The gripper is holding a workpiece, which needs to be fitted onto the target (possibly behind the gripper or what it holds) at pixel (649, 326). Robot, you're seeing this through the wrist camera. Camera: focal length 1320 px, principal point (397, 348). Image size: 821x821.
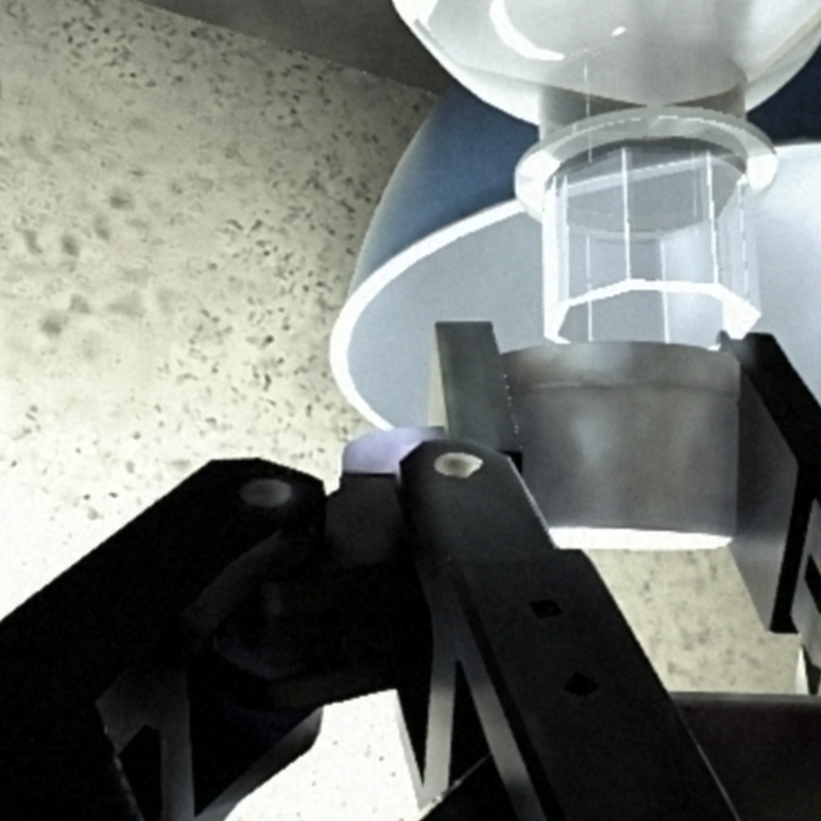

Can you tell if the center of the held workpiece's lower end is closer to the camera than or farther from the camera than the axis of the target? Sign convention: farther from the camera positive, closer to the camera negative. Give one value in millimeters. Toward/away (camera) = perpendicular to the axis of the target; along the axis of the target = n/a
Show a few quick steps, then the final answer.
Leading end at (609, 365), target at (649, 326)
Gap along the axis ≈ 4.0 mm
Pushed straight on, it lands at (608, 335)
Its miss has a component of 8.3 px farther from the camera
Scale that way ≈ 3.05 px/mm
Offset = 8.3 / 3.05 = 2.7 mm
=> 2.7

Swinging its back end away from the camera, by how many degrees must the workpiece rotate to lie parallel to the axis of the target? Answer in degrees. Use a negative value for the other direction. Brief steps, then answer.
If it were straight, the workpiece would be seen about 69° from end-on
It's seen about 79° from end-on
Its back end leans 79 - 69 = 10° farther from the camera, so its leading end points closer to the camera
=> -10
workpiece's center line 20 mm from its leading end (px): (610, 527)
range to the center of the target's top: 16.6 cm
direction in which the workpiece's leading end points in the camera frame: [0.03, -0.98, 0.20]
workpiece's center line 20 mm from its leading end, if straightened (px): (614, 522)
